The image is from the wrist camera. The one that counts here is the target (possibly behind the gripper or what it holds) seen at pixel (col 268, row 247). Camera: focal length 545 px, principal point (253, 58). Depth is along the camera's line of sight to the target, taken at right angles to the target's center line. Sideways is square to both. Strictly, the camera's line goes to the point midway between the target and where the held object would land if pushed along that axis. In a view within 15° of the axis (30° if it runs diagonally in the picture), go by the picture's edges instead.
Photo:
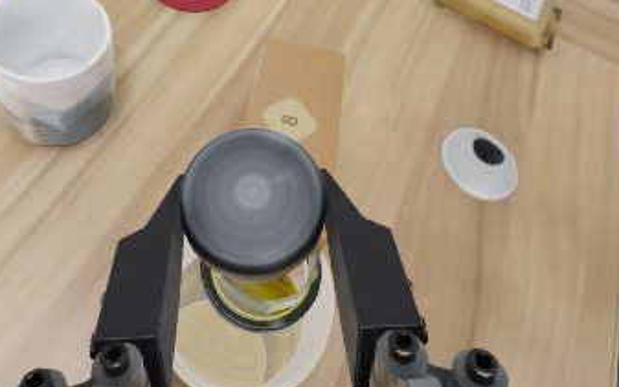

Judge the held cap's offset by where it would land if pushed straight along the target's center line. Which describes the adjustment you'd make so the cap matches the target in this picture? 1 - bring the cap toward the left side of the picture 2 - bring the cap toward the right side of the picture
2

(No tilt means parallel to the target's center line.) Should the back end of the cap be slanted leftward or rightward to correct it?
It should be slanted rightward.

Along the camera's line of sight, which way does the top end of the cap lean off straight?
Toward the camera

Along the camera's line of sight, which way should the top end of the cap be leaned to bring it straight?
Away from the camera

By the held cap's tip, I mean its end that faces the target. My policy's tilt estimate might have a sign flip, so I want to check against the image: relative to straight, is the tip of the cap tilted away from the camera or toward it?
The tip is tilted away from the camera.
